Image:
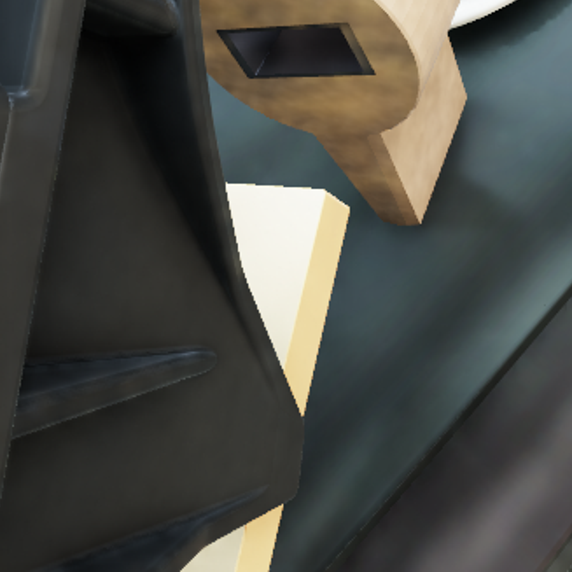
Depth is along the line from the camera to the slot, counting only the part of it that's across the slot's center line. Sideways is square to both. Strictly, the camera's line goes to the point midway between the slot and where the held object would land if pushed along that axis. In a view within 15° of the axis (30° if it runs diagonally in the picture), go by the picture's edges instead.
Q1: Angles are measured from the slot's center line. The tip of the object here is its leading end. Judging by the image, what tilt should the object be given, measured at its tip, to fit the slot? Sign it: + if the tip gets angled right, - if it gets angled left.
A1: 12°

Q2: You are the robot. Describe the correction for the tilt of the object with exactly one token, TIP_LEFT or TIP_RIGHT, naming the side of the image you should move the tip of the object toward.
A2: TIP_RIGHT

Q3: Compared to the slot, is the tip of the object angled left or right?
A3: Left.

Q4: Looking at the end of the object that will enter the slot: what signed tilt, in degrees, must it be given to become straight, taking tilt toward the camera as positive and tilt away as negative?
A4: -14°

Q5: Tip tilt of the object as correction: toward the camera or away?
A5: As correction, the tip should be tilted 14° away from the camera.

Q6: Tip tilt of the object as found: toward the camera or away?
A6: As found, the tip is tilted 14° toward the camera.

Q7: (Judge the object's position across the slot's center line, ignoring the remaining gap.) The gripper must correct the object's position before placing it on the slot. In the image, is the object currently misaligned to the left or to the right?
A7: To the right

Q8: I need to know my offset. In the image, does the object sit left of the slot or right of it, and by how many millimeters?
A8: Right of it, 11 mm

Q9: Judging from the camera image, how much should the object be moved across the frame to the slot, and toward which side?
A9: 11 mm toward the left

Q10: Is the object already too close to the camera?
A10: No

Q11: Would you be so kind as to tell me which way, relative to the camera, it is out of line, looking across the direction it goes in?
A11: Away from the camera

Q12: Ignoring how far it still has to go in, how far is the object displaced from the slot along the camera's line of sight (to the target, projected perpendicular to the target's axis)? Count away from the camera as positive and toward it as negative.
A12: +4 mm
